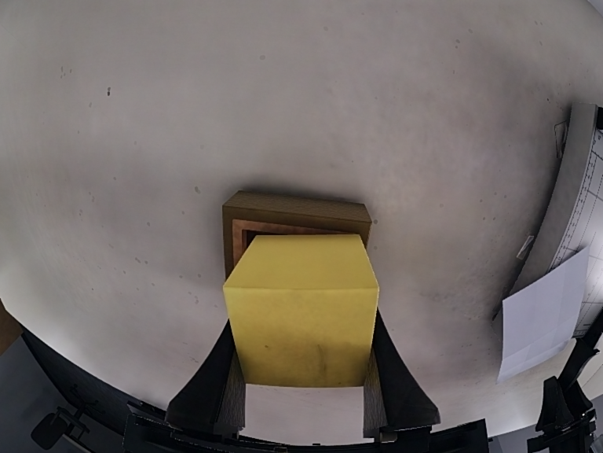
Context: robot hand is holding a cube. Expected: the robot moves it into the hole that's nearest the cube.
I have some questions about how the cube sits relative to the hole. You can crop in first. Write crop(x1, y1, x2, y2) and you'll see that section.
crop(210, 190, 430, 410)
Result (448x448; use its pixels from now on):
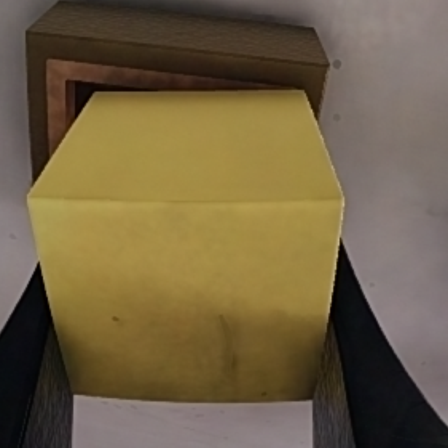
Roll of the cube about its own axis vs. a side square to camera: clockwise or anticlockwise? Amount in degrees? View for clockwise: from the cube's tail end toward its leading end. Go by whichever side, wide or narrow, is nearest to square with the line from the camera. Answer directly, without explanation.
6° anticlockwise
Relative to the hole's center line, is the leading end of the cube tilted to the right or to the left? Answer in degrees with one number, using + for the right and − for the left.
0
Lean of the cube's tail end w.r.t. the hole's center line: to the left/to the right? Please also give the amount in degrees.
0°
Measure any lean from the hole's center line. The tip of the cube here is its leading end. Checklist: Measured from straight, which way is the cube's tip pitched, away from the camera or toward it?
The tip is pitched 5° away from the camera.
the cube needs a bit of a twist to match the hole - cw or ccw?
cw
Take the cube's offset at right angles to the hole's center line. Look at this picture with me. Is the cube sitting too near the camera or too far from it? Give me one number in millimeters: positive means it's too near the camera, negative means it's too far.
+3.2 mm
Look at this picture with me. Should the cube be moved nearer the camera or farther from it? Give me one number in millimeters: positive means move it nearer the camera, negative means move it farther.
-3.2 mm
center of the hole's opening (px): (161, 180)
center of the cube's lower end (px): (200, 183)
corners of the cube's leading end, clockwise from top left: (93, 91), (304, 89), (293, 260), (112, 259)
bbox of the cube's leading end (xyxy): [93, 89, 304, 260]
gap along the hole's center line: 3.2 mm
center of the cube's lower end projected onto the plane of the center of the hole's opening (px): (201, 177)
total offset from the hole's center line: 12.3 mm
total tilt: 5°
